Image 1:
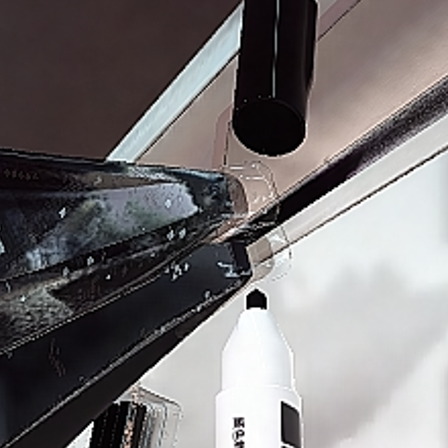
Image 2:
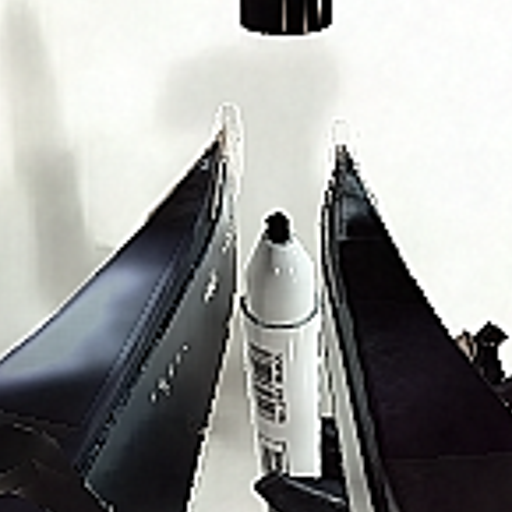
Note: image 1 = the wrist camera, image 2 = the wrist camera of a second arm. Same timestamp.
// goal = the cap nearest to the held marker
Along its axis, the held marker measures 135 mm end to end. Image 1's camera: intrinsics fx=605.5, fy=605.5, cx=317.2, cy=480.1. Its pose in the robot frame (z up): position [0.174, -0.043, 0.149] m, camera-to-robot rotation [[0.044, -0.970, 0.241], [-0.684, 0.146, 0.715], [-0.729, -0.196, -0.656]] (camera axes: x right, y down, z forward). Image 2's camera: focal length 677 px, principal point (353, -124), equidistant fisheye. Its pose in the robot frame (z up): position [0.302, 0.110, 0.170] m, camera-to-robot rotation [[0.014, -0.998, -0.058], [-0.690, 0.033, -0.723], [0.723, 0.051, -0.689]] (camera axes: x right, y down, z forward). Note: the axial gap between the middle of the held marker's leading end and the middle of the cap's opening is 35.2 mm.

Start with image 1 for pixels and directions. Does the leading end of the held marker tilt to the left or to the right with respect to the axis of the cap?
left

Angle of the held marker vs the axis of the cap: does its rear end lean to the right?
yes

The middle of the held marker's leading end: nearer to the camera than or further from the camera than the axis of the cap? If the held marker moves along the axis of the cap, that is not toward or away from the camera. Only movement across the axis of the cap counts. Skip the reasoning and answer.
further
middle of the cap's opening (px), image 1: (269, 128)
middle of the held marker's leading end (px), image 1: (256, 288)
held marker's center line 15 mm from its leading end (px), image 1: (257, 360)
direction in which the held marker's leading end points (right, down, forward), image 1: [-0.04, -0.97, 0.23]
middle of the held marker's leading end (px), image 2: (277, 211)
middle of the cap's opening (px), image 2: (285, 22)
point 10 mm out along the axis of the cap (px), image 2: (286, 80)
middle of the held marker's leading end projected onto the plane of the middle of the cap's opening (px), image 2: (272, 23)
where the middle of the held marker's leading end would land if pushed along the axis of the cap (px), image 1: (268, 136)
